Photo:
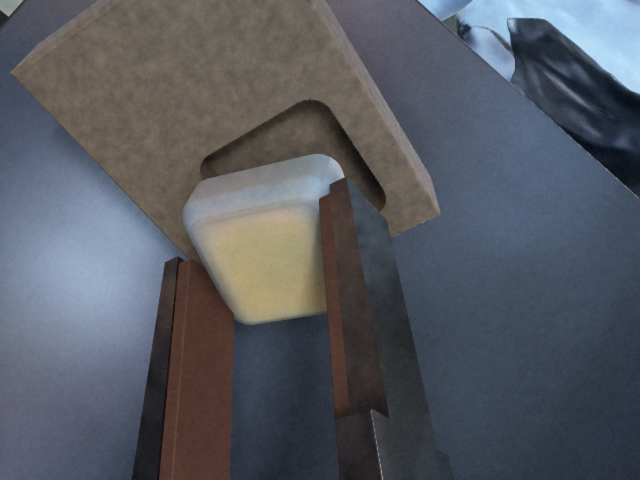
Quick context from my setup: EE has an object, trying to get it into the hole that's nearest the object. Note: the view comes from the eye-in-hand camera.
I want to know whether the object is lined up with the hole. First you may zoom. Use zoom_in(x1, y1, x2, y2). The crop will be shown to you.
zoom_in(130, 30, 500, 400)
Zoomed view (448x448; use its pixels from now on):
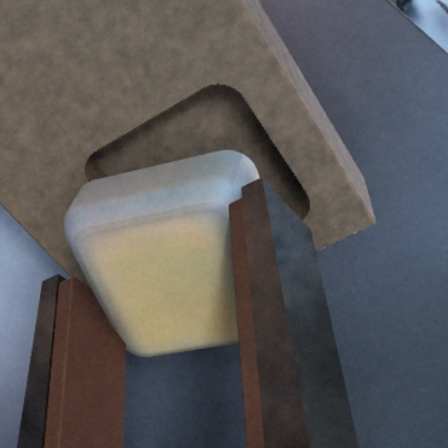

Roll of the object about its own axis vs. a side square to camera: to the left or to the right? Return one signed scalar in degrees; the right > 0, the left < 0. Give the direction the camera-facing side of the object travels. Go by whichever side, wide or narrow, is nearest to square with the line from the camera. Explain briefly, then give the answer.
Across its leading end, its midline runs from [106, 258] to [277, 225]
Square to the camera, that would run from [100, 213] to [275, 271]
So it's rolled about 35° to the left
Answer: -35

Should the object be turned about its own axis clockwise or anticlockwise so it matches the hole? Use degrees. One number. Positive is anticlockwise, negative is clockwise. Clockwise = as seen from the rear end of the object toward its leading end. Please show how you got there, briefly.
Across its leading end, its midline runs from [106, 258] to [277, 225]
Matched to the hole, that would run from [116, 274] to [268, 207]
So it's rolled about 14° clockwise
Answer: +14

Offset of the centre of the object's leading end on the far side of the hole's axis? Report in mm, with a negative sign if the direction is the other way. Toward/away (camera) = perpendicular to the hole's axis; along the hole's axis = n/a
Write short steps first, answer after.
Leading end at [188, 242], hole at [199, 189]
Gap along the axis ≈ 15.4 mm
Pushed straight in, it lands at [192, 197]
Its miss has a component of 8.2 px further from the camera
Scale that way ≈ 4.25 px/mm
Offset = 8.2 / 4.25 = 1.9 mm
Answer: +1.9

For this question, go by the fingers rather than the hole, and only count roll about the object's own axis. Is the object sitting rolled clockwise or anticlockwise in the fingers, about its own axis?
clockwise

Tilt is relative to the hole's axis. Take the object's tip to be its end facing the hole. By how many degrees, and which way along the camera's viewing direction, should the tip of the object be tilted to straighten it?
2° toward the camera

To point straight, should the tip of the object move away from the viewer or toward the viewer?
toward
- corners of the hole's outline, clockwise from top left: [72, 163], [227, 73], [320, 213], [175, 284]
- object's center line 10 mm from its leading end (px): [178, 275]
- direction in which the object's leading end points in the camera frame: [0.14, -0.57, 0.81]
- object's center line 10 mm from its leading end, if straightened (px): [186, 277]
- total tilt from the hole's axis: 8°
